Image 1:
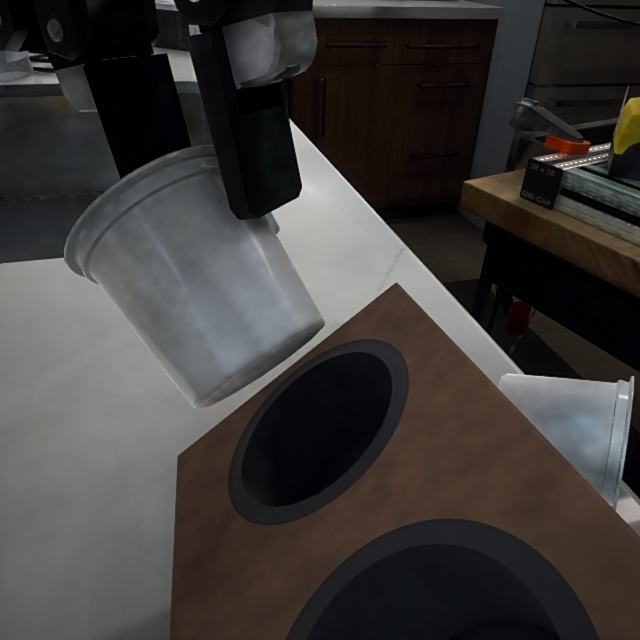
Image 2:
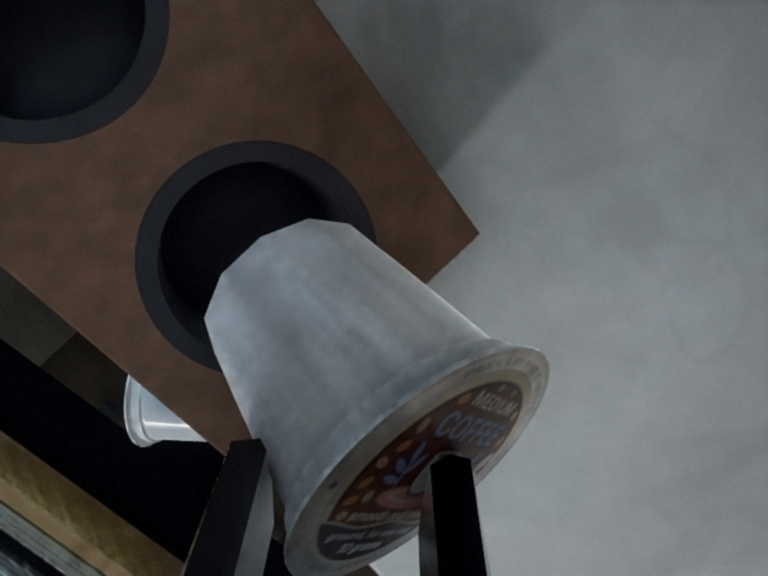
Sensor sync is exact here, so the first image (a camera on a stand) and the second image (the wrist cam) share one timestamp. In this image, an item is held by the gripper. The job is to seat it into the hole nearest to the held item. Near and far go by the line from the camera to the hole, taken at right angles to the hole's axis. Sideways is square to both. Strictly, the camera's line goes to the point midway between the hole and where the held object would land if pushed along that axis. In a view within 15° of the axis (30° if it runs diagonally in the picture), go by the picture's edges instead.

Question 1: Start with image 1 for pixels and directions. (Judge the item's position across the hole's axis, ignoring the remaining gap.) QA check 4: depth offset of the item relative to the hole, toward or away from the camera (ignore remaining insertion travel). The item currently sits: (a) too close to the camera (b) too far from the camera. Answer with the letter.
b

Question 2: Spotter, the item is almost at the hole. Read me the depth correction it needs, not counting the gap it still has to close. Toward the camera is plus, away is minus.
+4.2 mm

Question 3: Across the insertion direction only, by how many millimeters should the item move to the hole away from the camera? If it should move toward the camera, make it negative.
-4.2 mm

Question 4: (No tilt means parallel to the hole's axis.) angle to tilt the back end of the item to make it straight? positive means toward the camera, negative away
+31°

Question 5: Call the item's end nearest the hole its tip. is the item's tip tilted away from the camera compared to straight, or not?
no

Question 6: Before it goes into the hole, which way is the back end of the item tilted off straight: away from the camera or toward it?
The back end is tilted 31° away from the camera.
